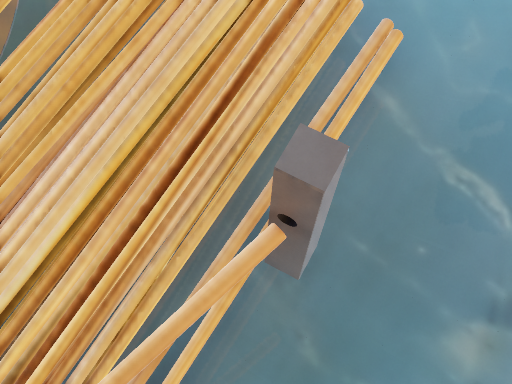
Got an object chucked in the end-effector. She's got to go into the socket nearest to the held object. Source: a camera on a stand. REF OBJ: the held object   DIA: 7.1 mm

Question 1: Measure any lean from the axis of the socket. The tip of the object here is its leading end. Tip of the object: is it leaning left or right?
Right.
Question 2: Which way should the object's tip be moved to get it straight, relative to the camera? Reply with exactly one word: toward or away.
away
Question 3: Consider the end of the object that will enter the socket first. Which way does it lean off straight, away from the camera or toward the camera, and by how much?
Toward the camera, 14°
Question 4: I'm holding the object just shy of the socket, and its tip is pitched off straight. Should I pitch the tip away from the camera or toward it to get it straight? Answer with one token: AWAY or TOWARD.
AWAY
